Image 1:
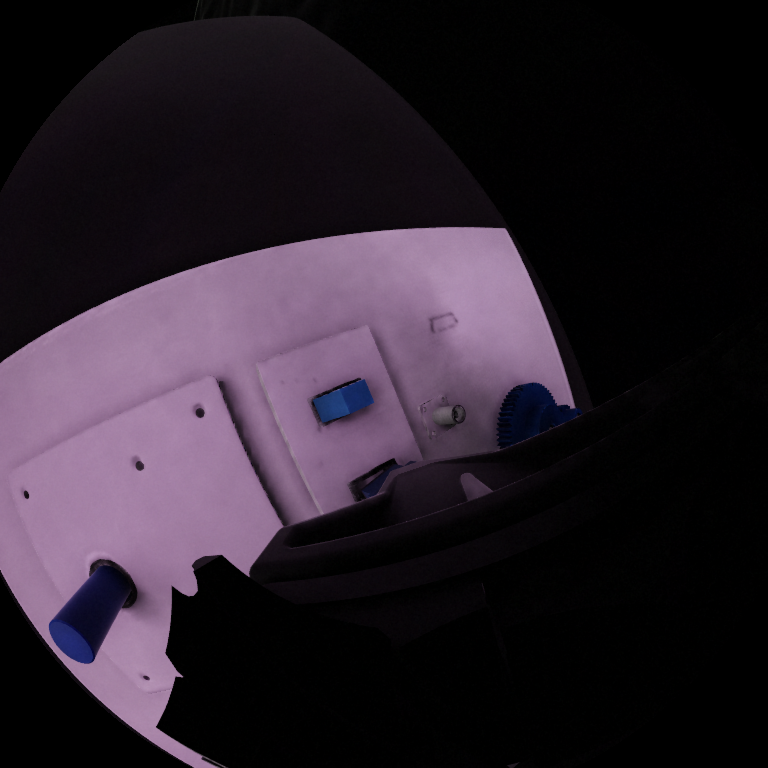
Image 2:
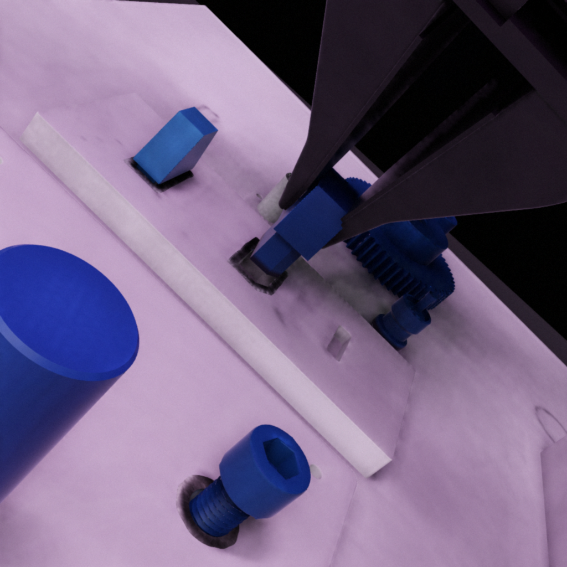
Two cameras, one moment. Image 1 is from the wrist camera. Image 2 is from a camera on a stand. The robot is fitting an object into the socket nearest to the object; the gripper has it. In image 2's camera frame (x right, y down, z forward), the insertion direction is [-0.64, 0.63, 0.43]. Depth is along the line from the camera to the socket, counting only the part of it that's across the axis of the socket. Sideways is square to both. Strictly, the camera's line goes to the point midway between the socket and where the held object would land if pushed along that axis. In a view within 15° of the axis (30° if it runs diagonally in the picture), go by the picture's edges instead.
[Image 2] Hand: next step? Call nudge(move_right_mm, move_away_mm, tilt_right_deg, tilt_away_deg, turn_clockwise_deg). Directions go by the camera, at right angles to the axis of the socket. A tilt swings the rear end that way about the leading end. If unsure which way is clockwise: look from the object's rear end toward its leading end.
nudge(0.3, -0.5, -1, -2, 0)
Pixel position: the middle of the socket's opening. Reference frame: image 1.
x=378, y=485
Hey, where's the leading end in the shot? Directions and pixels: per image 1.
x=382, y=485
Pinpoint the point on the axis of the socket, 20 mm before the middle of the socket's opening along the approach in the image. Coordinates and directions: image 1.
x=404, y=494
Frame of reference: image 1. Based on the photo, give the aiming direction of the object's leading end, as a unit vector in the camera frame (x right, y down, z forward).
[-0.49, 0.14, 0.86]
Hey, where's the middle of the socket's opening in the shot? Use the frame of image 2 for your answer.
x=261, y=266
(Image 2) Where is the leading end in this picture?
x=268, y=257
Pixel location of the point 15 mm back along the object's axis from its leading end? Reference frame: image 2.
x=307, y=220
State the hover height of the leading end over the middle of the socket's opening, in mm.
3.0
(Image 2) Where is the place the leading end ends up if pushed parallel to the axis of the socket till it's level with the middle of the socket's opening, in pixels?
x=261, y=265
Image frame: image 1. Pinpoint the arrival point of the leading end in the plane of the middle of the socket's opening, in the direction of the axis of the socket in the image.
x=379, y=484
